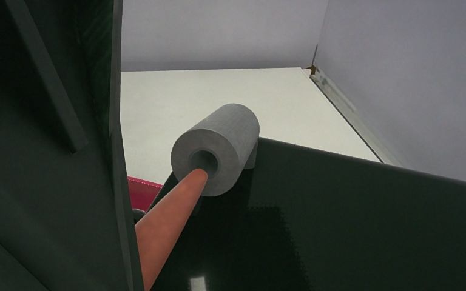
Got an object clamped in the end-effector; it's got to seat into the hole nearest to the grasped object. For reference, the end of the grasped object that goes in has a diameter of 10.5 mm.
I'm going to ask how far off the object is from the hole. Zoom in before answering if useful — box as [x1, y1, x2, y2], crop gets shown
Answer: [130, 140, 230, 240]
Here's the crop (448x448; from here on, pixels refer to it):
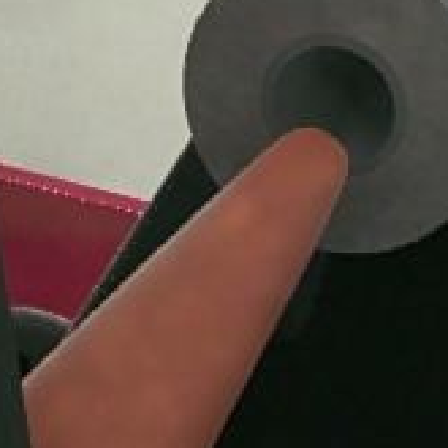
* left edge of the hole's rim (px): [272, 101]
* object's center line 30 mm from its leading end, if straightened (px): [164, 343]
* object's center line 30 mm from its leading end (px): [172, 345]
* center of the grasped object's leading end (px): [315, 157]
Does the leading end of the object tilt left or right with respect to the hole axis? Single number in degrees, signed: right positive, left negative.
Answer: -1.0
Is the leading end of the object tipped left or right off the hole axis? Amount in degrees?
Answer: left, 1.0°
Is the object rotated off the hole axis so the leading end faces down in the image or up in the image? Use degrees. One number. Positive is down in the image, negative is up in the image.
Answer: -0.1
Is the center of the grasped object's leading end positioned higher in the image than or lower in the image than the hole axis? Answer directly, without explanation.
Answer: lower
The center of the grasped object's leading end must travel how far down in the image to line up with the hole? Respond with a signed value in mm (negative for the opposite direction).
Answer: -0.7
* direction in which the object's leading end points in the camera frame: [0.20, -0.30, 0.93]
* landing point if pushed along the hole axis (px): [348, 115]
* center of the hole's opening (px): [333, 106]
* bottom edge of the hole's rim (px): [335, 165]
